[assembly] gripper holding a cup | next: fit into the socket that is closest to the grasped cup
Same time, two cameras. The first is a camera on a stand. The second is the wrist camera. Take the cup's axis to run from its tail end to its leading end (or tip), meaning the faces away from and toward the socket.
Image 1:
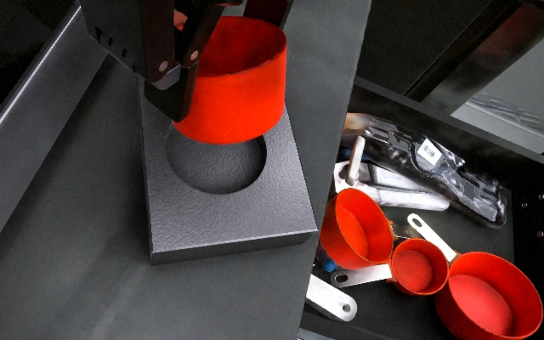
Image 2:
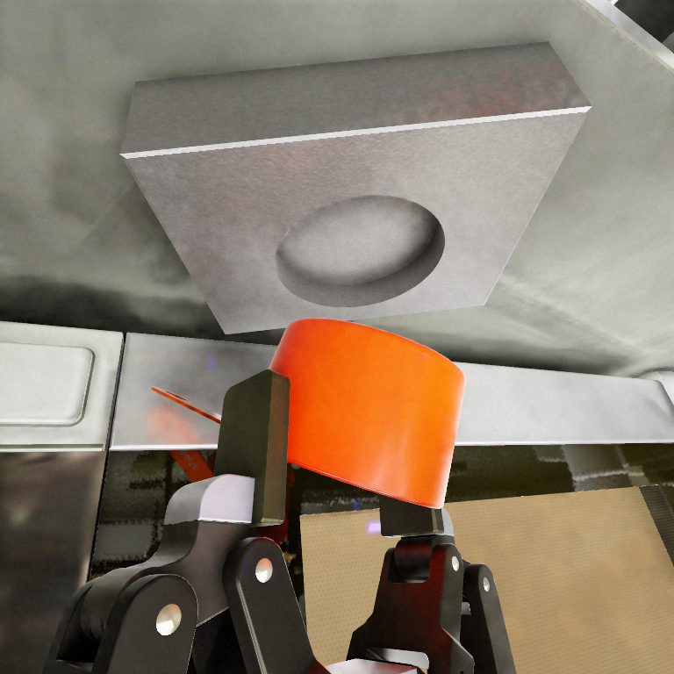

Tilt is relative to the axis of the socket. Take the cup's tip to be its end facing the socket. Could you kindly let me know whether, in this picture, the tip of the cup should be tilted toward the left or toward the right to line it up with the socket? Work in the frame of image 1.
The tip should be tilted toward the left.

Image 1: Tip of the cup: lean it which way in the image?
Left

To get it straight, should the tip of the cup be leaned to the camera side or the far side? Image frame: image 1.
Lean it 19° to the far side.

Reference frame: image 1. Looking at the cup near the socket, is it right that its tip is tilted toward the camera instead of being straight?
Yes

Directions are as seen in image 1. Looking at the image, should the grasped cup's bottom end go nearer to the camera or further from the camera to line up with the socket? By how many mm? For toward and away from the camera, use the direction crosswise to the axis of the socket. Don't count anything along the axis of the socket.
Nearer, 1 mm

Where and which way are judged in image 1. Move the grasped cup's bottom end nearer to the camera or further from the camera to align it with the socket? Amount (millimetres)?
Nearer, 1 mm

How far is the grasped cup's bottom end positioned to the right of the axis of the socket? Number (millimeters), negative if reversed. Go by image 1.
0

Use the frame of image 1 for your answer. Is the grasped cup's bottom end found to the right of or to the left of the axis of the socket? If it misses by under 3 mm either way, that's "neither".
neither

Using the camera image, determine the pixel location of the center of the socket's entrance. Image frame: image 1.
[217, 146]

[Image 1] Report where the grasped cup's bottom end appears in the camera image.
[228, 111]

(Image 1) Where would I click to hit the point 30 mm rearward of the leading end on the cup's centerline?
[221, 60]

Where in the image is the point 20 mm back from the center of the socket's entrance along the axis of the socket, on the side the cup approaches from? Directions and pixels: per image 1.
[222, 130]

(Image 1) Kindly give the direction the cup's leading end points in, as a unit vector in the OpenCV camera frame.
[0.04, 0.74, 0.67]

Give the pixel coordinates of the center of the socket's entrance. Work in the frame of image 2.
[359, 261]

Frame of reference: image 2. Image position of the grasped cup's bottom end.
[374, 353]

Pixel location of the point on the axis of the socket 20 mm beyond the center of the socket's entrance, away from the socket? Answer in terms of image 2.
[367, 305]

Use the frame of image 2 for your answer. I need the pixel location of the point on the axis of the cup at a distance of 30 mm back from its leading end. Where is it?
[347, 441]

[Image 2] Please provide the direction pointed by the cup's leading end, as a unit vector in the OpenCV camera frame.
[0.31, -0.92, 0.24]

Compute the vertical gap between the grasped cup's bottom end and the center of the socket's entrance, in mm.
39 mm

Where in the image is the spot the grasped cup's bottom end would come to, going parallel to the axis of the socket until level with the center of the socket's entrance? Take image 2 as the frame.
[358, 261]

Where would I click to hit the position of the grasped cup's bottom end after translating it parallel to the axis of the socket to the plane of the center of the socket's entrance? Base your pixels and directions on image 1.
[217, 145]

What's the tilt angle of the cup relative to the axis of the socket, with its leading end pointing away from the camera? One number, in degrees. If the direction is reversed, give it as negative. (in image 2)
-10

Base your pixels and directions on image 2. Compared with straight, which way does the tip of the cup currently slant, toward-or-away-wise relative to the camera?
Toward the camera
